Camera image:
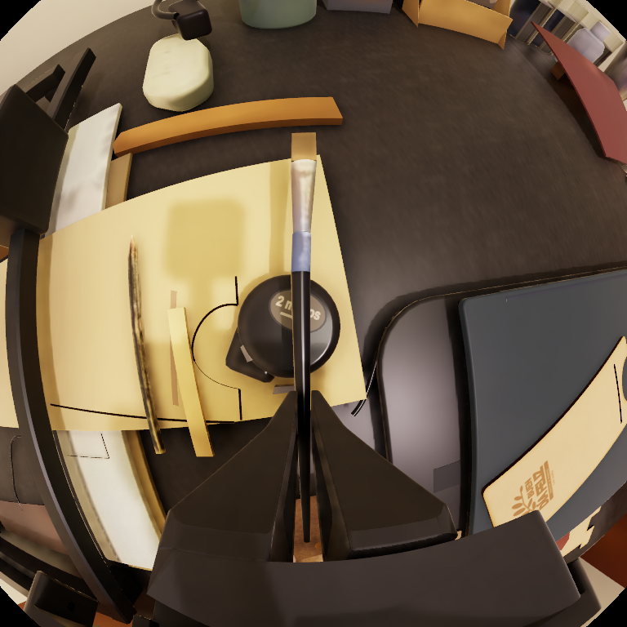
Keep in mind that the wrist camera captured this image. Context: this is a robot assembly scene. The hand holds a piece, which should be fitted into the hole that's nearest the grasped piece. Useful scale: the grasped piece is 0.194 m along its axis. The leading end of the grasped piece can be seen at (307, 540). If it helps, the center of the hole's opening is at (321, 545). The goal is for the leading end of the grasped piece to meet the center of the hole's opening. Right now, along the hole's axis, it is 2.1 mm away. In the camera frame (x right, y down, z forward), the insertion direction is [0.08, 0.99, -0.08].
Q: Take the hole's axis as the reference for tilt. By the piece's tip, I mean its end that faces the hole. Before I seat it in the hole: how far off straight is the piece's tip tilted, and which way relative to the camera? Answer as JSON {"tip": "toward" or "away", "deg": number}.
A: {"tip": "away", "deg": 3}

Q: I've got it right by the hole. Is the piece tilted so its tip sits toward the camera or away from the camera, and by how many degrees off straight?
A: Tip away from the camera, 3°

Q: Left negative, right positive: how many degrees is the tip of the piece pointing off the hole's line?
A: -4°

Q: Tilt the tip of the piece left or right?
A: Right

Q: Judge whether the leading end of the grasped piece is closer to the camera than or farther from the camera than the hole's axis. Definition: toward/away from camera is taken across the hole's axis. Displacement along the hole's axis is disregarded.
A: Farther
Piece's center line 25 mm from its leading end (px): (306, 503)
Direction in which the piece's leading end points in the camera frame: [0.01, 1.00, -0.03]
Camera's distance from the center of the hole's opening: 15.4 cm
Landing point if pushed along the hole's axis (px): (307, 543)
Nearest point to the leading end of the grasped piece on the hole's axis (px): (321, 542)
